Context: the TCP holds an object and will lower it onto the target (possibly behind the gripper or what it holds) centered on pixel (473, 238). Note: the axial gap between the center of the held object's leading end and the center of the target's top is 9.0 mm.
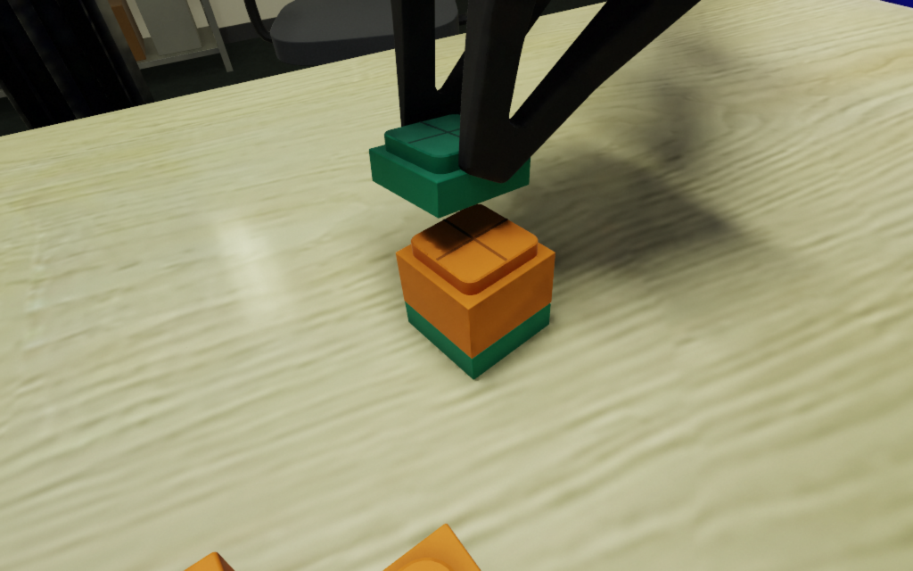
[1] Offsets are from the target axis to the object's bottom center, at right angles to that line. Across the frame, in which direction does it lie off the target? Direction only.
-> left

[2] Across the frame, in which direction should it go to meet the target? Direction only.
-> right

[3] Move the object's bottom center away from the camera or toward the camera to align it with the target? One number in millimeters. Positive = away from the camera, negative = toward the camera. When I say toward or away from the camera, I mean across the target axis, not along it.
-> -14.6

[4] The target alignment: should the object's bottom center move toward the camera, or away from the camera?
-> toward

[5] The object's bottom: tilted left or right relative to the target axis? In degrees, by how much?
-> left, 3°

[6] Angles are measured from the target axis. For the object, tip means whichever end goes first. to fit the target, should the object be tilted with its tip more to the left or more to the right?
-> right

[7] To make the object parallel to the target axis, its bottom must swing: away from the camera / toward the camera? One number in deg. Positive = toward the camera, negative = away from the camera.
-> -8

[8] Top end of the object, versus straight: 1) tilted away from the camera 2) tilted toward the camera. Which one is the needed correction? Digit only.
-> 2

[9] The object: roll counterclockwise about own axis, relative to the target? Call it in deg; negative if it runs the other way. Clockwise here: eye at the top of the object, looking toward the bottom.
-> -1

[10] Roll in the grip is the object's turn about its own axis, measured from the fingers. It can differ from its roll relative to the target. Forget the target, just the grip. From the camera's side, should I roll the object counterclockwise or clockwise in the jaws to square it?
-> clockwise
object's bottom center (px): (449, 182)
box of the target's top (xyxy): [404, 199, 544, 285]
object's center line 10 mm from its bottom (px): (448, 148)
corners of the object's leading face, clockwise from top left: (372, 181), (458, 154), (529, 184), (438, 218)
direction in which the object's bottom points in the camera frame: [0.02, 0.83, 0.56]
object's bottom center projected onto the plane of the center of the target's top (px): (451, 209)
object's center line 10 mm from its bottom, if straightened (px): (446, 150)
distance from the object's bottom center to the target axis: 15.6 mm
